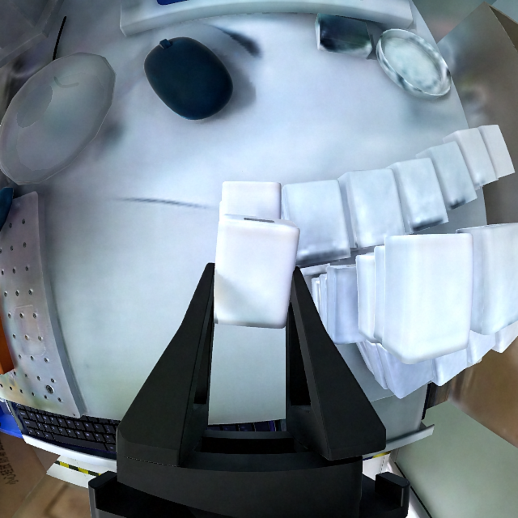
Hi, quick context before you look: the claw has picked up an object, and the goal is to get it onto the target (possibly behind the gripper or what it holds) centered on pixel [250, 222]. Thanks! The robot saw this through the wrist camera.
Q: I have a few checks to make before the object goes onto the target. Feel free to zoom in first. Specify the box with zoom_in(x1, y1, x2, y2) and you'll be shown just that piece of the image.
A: zoom_in(130, 120, 420, 410)
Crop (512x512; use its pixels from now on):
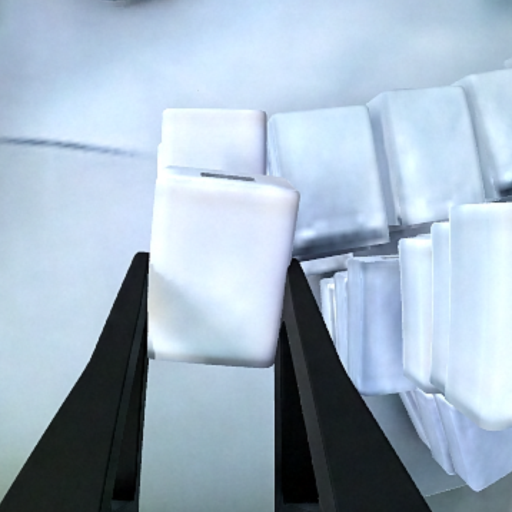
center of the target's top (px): [212, 180]
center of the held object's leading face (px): [216, 250]
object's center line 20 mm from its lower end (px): [218, 278]
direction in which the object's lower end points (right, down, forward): [-0.04, -0.32, 0.95]
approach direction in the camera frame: [-0.03, -0.05, 1.00]
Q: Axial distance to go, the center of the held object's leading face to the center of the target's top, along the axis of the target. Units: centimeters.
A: Hard to tell from nearly end-on: probably 0.7 to 2.2 cm. A side view would settle it.
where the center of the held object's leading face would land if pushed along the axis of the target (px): [216, 248]
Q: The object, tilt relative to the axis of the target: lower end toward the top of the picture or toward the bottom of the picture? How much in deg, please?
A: up, 16°
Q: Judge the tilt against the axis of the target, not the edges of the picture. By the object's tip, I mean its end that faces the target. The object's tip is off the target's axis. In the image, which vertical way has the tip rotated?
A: Up
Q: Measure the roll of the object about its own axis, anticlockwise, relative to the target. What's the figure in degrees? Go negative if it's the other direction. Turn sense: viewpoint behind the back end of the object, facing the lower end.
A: -6
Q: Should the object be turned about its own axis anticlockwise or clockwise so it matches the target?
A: anticlockwise
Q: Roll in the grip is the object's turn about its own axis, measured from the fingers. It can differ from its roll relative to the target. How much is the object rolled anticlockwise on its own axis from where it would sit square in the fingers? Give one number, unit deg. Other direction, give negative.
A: -3
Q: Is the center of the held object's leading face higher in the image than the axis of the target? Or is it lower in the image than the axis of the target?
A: lower
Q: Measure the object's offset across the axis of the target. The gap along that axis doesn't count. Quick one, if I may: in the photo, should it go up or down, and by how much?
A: Up, 21 mm
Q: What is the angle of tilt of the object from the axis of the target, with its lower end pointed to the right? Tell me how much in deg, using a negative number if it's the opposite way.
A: -1
